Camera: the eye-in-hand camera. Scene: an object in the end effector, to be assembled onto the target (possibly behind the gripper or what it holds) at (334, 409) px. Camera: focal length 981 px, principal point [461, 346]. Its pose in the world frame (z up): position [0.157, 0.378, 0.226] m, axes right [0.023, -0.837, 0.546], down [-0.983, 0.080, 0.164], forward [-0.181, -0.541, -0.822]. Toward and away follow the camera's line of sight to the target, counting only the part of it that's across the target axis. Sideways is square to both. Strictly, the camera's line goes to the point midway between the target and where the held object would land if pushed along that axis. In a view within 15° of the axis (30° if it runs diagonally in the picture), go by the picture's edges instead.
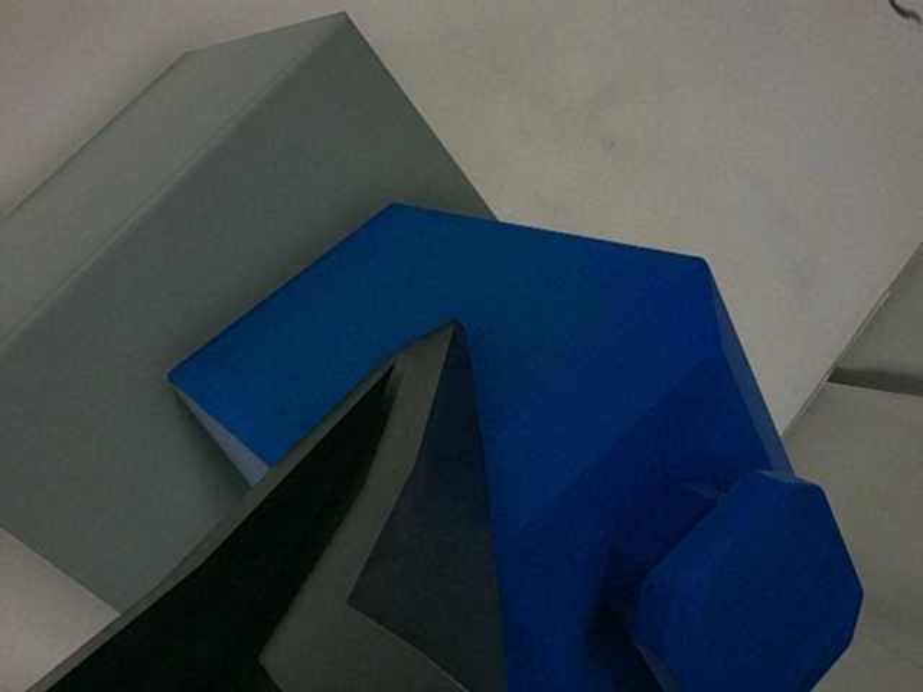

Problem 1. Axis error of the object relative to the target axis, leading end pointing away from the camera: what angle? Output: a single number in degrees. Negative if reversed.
1
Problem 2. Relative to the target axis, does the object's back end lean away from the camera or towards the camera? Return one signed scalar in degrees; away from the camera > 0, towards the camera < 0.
-1
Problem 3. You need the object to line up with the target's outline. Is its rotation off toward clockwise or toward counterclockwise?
It's off toward clockwise.
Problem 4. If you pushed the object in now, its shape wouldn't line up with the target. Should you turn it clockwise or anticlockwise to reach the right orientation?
Turn it anticlockwise.
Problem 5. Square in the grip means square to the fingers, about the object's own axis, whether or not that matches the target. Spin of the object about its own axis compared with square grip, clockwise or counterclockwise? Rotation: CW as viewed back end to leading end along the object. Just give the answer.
clockwise
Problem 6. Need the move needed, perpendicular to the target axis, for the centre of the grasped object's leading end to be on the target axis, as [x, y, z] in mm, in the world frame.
[-3.4, 3.1, 0.0]
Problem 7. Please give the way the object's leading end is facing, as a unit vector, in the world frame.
[0.04, -0.03, -1.00]
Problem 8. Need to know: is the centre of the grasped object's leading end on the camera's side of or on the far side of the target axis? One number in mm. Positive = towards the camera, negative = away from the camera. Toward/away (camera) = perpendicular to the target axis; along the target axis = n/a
-1.1
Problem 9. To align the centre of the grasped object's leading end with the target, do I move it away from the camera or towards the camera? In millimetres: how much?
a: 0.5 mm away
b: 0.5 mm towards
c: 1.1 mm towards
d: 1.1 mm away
c
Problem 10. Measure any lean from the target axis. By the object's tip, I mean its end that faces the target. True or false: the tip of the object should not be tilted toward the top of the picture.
True
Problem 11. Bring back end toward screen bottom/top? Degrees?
Toward screen top, 3°
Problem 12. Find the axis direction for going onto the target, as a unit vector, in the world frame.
[0.00, 0.00, -1.00]
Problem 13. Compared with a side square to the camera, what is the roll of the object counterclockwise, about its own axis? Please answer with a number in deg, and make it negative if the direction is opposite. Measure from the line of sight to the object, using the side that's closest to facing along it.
-24
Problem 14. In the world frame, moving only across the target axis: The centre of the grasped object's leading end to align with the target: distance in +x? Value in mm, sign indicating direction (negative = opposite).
-3.4
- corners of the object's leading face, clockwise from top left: [163, 374], [395, 199], [512, 402], [319, 572]
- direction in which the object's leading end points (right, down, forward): [-0.52, -0.20, 0.83]
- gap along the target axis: 1.8 mm
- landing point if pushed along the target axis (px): [351, 387]
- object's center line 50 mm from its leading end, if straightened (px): [540, 470]
